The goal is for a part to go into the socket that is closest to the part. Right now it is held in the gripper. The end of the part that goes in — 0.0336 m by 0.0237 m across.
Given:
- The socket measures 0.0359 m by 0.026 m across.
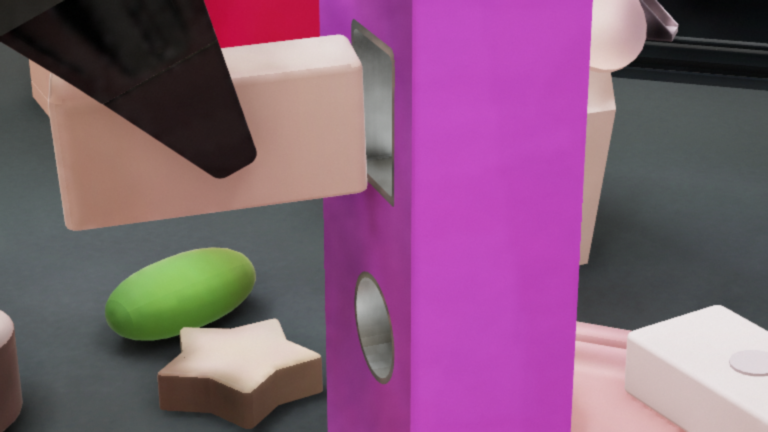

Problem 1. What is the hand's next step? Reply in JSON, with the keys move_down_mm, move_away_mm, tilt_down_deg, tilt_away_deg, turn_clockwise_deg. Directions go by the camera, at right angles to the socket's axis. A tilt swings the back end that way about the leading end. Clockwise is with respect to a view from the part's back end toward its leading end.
{"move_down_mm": 0.5, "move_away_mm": 0.0, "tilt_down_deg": 1, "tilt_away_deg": -9, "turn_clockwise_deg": -1}
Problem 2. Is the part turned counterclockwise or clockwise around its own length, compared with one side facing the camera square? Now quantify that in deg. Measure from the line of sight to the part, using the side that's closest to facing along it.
Clockwise, 23°
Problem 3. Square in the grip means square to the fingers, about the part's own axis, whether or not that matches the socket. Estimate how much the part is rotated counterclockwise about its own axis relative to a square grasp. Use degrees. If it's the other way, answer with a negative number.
-3
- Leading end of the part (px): [359, 111]
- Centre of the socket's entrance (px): [372, 111]
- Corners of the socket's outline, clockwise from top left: [353, 24], [392, 58], [392, 200], [354, 160]
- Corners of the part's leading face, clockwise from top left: [346, 30], [365, 62], [371, 193], [353, 156]
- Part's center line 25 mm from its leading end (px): [255, 124]
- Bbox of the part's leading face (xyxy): [346, 30, 371, 193]
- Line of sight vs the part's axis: 81°
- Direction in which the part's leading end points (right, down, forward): [0.98, -0.13, 0.17]
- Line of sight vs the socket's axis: 71°
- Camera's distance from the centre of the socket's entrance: 40.6 cm
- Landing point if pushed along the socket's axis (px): [372, 109]
